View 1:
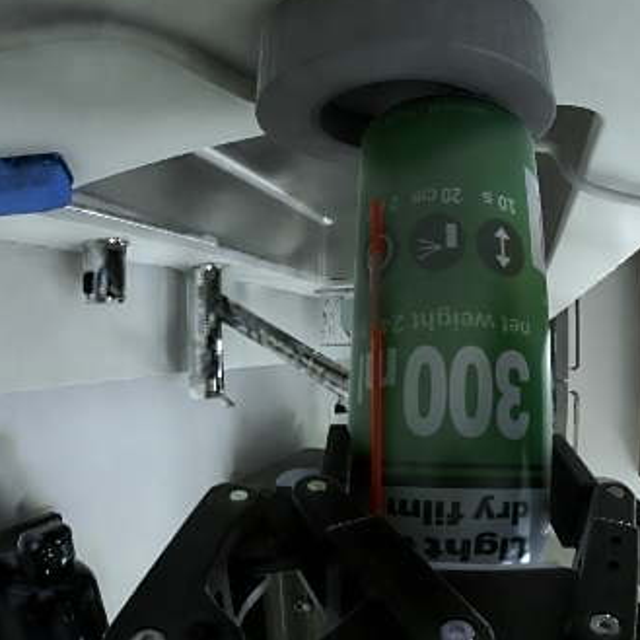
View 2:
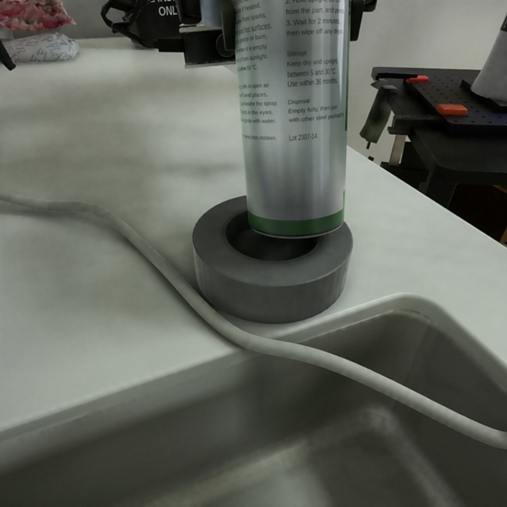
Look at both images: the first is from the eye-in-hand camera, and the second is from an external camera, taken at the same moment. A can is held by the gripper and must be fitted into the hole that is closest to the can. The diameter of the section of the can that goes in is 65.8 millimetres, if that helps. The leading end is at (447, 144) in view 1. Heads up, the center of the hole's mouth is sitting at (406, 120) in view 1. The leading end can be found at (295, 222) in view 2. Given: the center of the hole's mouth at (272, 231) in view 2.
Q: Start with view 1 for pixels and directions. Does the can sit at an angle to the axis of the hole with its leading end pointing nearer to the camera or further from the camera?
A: Further
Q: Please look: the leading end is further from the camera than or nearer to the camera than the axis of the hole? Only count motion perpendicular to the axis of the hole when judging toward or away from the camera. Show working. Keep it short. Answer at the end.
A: View 1: leading end at (447, 144), hole at (406, 120)
View 2: leading end at (295, 222), hole at (272, 231)
Let g be the gap along the axis, d the offset away from view 1's camera, and s the offset to the right in view 1
s ≈ 15.2 mm
In view 1 it looks 9.6 mm out along the axis: 0.9 g + 0.43 d - 0.02 s = 9.6
In view 2 it looks 6.9 mm out along the axis: 0.82 g - 0.54 d + 0.17 s = 6.9
Solving: g = 8.6 mm, d = 5.1 mm
=> Further
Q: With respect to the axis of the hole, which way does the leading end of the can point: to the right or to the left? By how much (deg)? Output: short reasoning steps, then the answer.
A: Leading end at (447, 144)
50 mm back along its center line: (450, 258)
If it were straight, that would be at (451, 268)
The difference has a component of 2.4 px to the left
At about 2.77 px/mm, that's 2.4 / 2.77 = 0.9 mm
Its rear end leans asin(0.9 / 50) = 1° that way, so its leading end points to the right
=> 1° right
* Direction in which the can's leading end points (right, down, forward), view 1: [0.04, -0.99, 0.13]
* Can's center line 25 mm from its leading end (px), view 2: (295, 187)
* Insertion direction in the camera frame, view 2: [-0.01, 0.79, 0.61]
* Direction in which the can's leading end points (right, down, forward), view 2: [0.07, 0.91, 0.41]
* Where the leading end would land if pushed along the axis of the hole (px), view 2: (294, 232)
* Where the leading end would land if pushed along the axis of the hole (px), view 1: (446, 125)
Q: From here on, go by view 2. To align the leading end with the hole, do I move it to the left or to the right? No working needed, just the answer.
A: Left
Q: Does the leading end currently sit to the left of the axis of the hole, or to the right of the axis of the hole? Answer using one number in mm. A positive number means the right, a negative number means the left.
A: 16.0
